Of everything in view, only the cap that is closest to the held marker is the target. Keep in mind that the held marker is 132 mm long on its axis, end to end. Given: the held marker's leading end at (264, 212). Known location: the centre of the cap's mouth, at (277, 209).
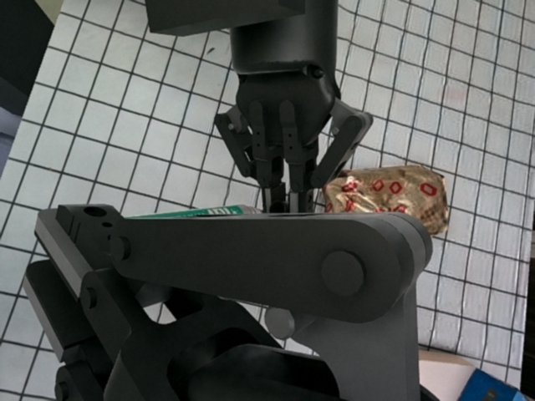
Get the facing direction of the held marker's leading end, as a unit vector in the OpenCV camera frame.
[0.51, -0.05, 0.86]
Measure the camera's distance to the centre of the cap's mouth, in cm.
24.8 cm
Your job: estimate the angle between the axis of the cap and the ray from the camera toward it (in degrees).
30
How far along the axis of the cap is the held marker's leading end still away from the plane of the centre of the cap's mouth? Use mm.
27.1 mm
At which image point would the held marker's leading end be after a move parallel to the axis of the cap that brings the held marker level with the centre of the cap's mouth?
(282, 215)
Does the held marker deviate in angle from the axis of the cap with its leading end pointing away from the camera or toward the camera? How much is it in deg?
Unclear from this view: somewhere between 22 degrees toward and 34 degrees away. I'd look again from closer, or from another side.
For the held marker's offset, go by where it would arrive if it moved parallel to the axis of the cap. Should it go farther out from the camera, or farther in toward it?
Farther out from the camera, 6.0 mm.
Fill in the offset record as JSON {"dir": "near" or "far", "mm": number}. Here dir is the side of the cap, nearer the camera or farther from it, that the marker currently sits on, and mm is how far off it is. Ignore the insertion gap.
{"dir": "near", "mm": 6.0}
